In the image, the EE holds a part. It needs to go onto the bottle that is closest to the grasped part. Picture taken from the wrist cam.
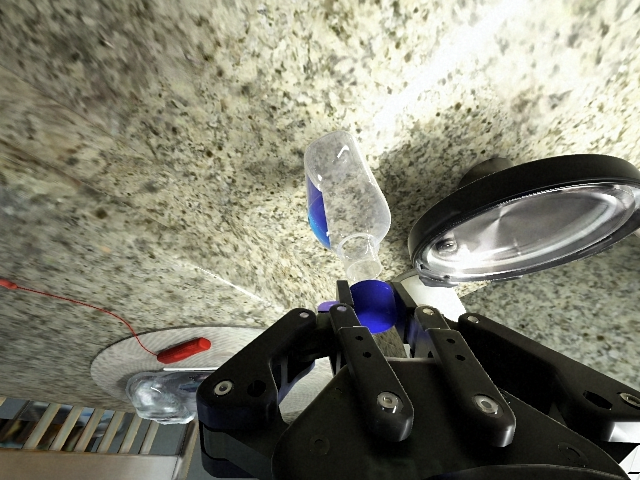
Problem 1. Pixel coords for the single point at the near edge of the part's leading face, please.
[365, 279]
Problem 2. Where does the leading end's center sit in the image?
[369, 294]
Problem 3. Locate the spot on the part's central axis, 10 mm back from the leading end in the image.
[371, 308]
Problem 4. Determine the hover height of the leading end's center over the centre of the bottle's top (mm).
18.0
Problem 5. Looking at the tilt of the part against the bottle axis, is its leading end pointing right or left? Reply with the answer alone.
right
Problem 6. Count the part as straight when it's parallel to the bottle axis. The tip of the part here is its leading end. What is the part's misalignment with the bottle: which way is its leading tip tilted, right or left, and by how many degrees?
Right, 5 degrees
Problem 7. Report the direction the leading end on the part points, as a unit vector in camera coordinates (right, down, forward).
[0.03, -0.64, 0.76]
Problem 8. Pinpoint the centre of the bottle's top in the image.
[363, 271]
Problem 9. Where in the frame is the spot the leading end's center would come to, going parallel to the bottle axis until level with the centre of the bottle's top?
[363, 273]
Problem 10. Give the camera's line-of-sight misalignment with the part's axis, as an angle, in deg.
53
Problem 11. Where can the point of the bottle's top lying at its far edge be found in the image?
[366, 281]
